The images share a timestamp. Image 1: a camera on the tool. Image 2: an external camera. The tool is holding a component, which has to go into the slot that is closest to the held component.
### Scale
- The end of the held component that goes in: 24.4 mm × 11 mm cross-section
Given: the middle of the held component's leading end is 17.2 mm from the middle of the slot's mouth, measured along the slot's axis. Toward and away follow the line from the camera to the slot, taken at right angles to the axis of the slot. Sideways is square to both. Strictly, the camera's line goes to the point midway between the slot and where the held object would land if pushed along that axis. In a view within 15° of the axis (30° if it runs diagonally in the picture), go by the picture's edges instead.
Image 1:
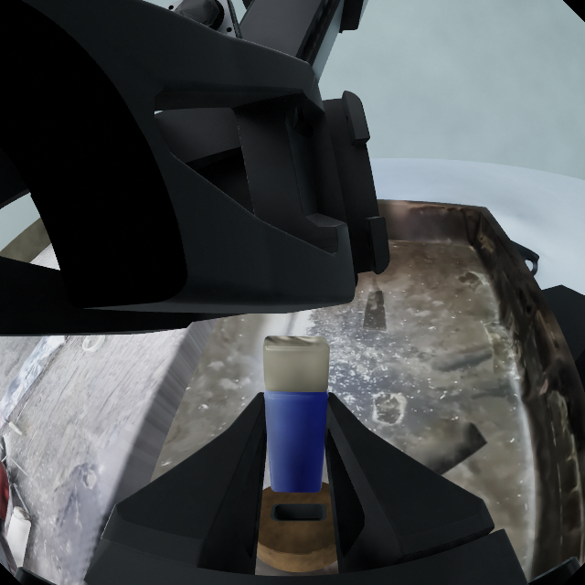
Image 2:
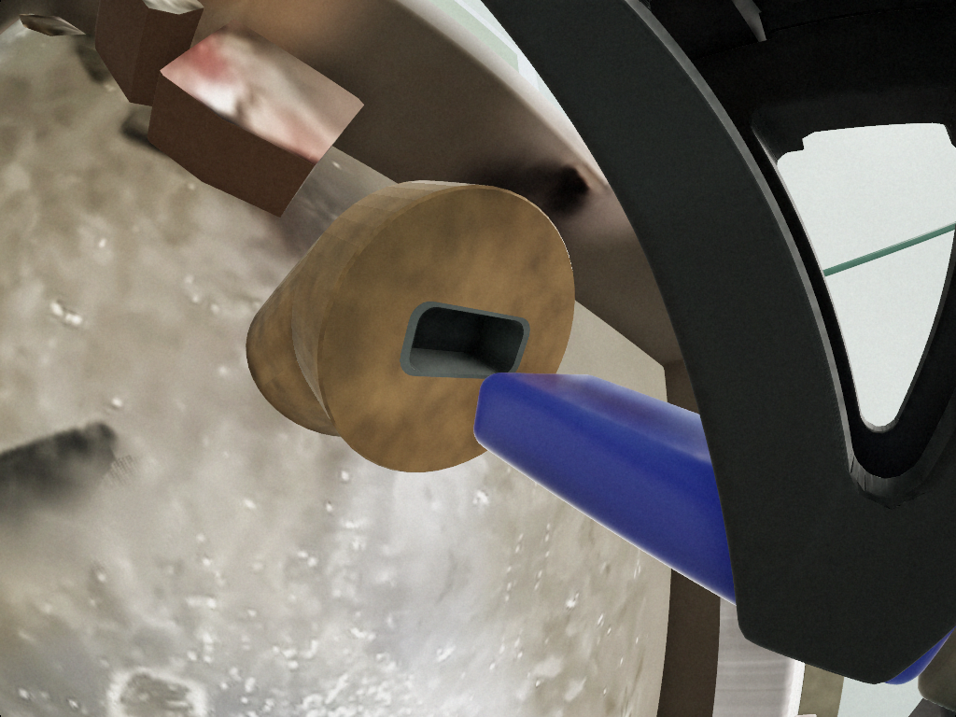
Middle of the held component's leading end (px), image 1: x=296, y=486
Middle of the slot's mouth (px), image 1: x=298, y=512
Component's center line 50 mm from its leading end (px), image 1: x=297, y=409
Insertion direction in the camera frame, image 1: [0.07, 1.00, 0.05]
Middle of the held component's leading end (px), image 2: x=532, y=403
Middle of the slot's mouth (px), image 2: x=471, y=344
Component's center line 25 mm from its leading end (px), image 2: x=668, y=469
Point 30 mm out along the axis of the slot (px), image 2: x=601, y=426
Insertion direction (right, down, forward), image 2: [-0.59, -0.39, 0.71]
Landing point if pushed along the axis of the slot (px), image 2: x=468, y=360
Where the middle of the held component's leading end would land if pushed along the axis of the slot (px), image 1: x=298, y=508

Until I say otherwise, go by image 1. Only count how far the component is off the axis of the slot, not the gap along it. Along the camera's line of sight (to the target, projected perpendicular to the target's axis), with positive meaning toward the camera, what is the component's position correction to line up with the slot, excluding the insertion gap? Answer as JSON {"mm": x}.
{"mm": 3}

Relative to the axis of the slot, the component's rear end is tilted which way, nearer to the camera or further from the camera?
Nearer

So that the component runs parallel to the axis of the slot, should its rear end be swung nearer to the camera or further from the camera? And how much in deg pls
Further, 9°

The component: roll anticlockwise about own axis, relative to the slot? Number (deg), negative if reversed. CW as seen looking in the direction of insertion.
3

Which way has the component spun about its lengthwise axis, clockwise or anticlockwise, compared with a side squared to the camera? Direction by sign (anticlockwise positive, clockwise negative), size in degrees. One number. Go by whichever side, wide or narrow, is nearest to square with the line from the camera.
0

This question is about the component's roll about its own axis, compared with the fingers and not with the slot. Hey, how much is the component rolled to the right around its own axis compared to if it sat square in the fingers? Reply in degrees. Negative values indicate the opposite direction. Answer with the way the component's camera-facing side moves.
-2

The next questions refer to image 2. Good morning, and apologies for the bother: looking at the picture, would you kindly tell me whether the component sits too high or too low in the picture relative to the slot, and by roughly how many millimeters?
Too low, by 3 mm

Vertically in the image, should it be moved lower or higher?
Higher
